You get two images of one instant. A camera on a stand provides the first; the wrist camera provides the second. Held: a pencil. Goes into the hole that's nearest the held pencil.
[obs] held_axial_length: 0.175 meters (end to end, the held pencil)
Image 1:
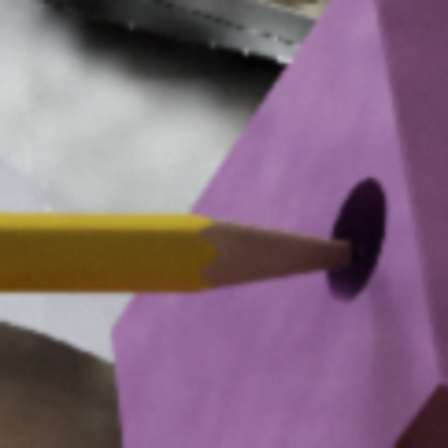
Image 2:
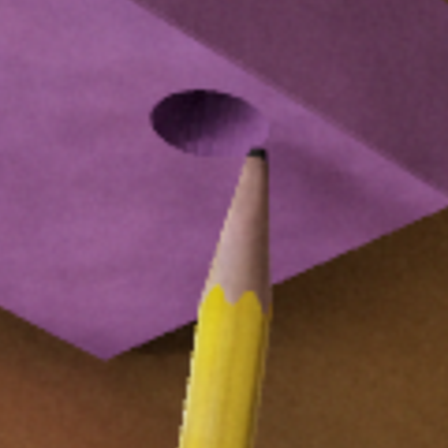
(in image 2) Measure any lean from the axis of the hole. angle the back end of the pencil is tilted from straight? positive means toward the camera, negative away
-13°
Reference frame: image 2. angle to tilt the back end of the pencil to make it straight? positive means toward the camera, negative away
+13°
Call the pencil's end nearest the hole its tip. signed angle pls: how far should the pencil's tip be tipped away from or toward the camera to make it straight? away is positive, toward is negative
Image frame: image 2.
+13°
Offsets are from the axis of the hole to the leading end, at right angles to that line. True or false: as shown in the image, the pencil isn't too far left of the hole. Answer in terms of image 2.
True
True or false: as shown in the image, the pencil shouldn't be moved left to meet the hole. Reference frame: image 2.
False
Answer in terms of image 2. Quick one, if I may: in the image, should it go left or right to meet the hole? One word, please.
left
